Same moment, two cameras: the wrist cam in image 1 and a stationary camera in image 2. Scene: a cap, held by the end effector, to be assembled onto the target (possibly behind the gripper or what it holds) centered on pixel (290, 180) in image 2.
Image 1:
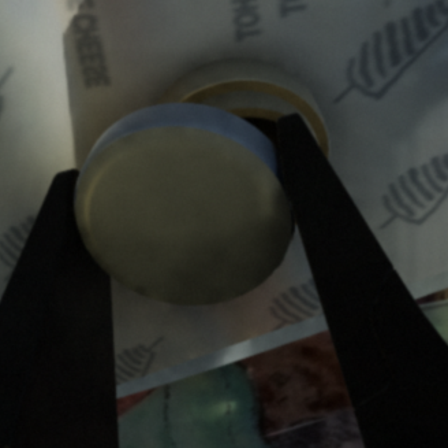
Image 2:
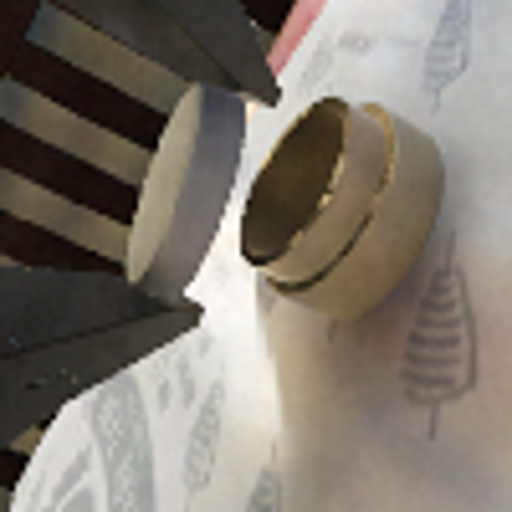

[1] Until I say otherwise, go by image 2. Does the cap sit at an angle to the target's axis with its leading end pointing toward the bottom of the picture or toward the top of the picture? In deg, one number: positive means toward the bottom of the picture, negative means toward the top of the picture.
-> -8.3
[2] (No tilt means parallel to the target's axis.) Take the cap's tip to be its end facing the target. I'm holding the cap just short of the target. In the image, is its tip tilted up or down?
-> Up
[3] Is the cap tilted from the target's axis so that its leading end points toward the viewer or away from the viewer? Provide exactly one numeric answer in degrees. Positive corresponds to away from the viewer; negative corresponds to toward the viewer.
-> -5.8
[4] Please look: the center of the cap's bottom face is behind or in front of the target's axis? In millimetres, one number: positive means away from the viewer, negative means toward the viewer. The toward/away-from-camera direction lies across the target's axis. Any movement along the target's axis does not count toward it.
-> 7.3
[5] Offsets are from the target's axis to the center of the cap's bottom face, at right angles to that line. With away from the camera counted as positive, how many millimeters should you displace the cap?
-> -7.3 mm
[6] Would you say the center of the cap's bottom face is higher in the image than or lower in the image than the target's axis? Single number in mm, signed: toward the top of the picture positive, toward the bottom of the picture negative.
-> -10.0
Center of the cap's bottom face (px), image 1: [187, 198]
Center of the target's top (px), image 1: [242, 181]
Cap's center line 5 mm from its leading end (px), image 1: [183, 213]
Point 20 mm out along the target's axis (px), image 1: [255, 245]
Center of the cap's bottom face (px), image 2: [204, 197]
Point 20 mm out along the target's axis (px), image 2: [195, 129]
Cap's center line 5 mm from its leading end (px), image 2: [178, 188]
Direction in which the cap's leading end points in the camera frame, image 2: [0.93, 0.32, 0.18]
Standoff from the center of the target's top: 10.5 mm
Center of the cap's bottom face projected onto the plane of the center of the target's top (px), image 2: [251, 221]
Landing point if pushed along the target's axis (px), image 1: [184, 167]
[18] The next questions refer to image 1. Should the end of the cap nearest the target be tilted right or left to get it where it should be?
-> left
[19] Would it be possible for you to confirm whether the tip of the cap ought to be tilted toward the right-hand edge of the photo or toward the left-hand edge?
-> It ought to be tilted toward the left-hand edge.
